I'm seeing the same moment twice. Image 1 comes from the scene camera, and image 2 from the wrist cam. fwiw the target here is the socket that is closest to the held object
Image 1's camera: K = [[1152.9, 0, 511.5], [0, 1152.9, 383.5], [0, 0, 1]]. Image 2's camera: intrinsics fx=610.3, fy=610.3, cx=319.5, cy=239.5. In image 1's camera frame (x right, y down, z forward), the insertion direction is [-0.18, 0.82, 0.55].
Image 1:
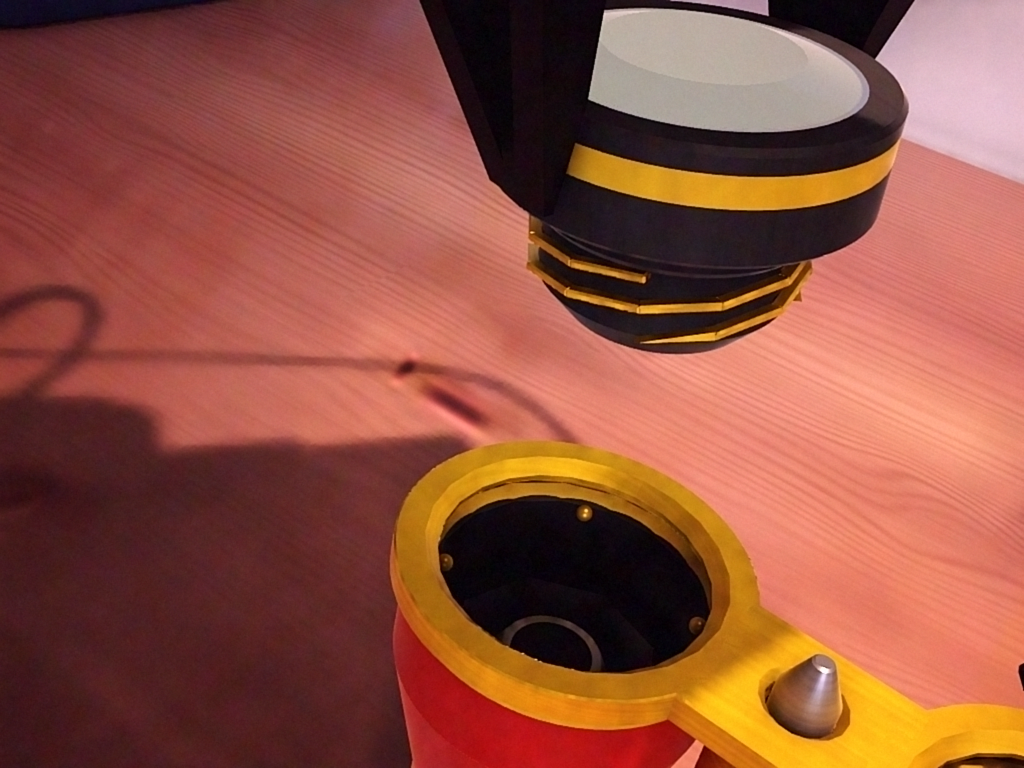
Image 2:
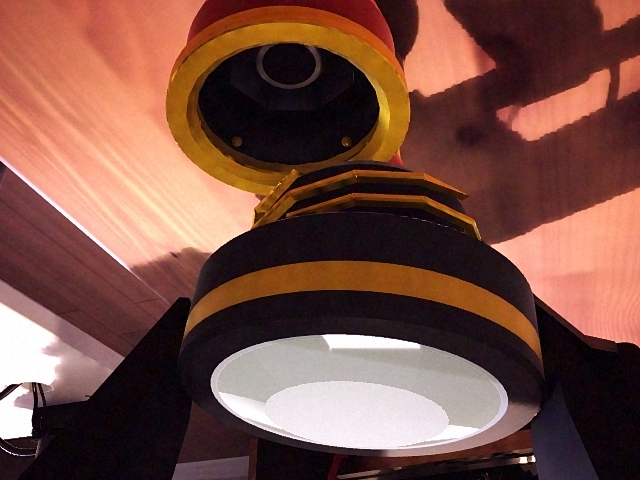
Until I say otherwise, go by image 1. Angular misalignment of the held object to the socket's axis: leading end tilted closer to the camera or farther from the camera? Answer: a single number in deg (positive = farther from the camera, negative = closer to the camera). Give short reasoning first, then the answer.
If it were straight, the held object would be seen about 62° from end-on
It's seen about 60° from end-on
Its tail end leans 62 - 60 = 2° closer to the camera, so its leading end points farther from the camera
=> +2

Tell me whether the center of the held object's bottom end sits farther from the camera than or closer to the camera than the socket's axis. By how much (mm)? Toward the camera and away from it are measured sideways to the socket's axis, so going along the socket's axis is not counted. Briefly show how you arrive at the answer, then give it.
Image 1: leading end at (656, 301), socket at (579, 554)
Image 2: leading end at (366, 212), socket at (288, 124)
Let g be the gap along the axis, d the offset away from image 1's camera, and s the offset to the right in image 1
s ≈ 0.5 mm
In image 1 it looks 37.5 mm out along the axis: 0.76 g + 0.65 d = 37.5
In image 2 it looks 14.9 mm out along the axis: 0.71 g - 0.48 d + 0.51 s = 14.9
Solving: g = 33.3 mm, d = 18.8 mm
=> Farther, 18.8 mm

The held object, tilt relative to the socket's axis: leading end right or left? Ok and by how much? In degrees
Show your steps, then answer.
Leading end at (656, 301)
30 mm back along its center line: (692, 101)
If it were straight, that would be at (714, 102)
The difference has a component of 21.2 px left
At about 7.83 px/mm, that's 21.2 / 7.83 = 2.7 mm
Its tail end leans asin(2.7 / 30) = 5° that way, so its leading end points right
=> Right, 5°

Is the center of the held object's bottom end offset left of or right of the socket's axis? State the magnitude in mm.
Right, 0.5 mm
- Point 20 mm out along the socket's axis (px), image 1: (610, 445)
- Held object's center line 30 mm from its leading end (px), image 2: (357, 370)
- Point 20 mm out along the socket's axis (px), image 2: (287, 195)
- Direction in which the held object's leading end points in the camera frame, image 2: [0.09, -0.81, 0.58]
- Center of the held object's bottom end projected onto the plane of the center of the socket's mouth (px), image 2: (357, 83)
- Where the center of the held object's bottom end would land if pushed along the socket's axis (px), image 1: (604, 480)
